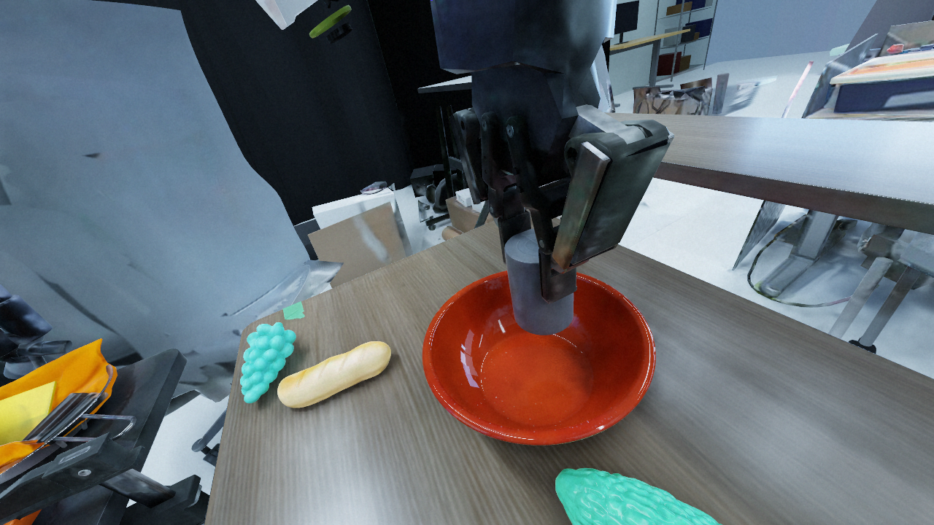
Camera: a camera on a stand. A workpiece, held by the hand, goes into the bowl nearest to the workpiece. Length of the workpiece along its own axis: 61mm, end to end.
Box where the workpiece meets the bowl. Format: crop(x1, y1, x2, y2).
crop(300, 70, 740, 510)
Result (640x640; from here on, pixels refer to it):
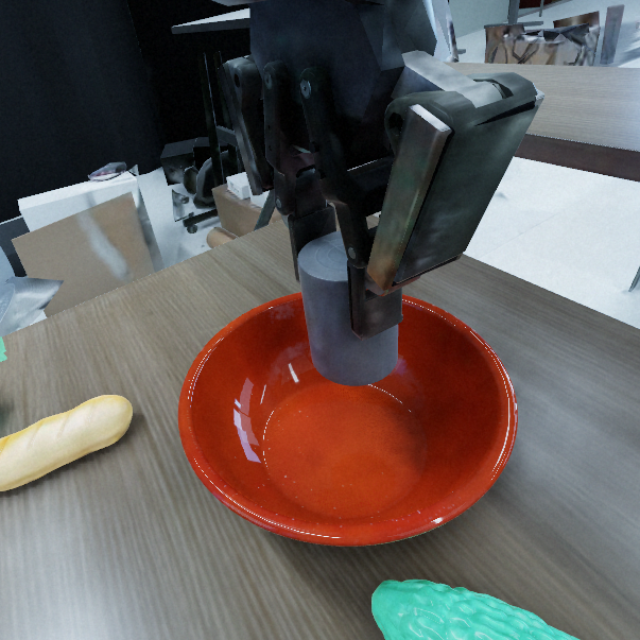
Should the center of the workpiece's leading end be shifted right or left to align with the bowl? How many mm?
11.6 mm left
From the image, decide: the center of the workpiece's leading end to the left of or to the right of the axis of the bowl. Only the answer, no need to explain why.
Right
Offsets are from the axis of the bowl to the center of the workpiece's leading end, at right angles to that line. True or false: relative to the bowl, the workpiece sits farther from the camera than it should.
True
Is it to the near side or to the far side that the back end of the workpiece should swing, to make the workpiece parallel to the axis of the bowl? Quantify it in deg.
0.0°
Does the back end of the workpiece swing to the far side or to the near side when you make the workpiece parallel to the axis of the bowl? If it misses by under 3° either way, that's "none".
none
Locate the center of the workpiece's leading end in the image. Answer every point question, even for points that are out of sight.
(353, 355)
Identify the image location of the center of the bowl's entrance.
(332, 376)
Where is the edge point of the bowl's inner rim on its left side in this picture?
(191, 384)
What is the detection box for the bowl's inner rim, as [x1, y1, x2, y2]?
[188, 290, 502, 526]
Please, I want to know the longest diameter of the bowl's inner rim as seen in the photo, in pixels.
315
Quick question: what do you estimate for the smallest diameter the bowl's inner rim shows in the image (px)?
235
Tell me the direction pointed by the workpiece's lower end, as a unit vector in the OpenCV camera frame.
[0.18, 0.83, 0.53]
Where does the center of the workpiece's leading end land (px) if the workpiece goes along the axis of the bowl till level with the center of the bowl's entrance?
(354, 362)
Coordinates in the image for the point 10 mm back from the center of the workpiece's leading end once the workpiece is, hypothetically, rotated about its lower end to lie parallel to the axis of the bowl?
(352, 340)
